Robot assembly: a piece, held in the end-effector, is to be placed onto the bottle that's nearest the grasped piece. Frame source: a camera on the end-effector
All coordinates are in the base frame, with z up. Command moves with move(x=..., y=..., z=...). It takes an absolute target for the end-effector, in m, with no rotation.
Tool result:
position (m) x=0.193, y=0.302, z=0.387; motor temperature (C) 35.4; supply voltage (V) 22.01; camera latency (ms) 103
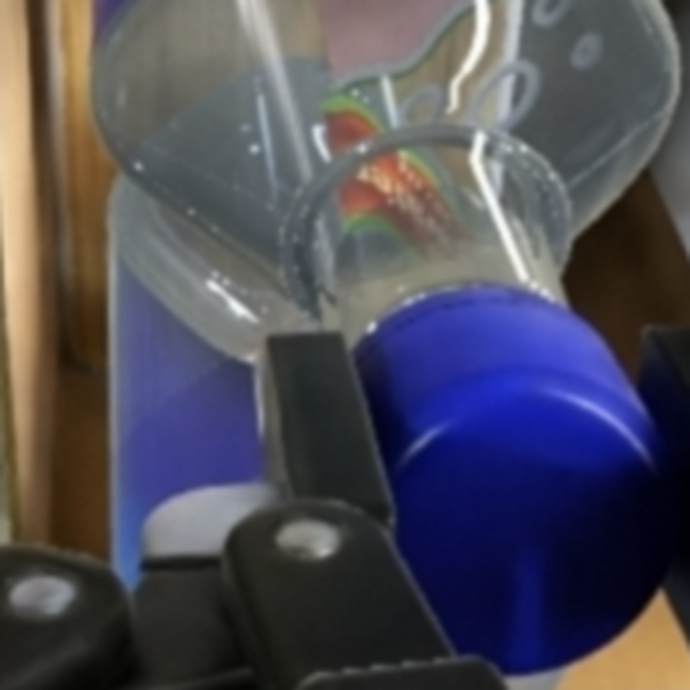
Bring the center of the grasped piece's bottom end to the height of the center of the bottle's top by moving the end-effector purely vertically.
move(x=0.193, y=0.302, z=0.380)
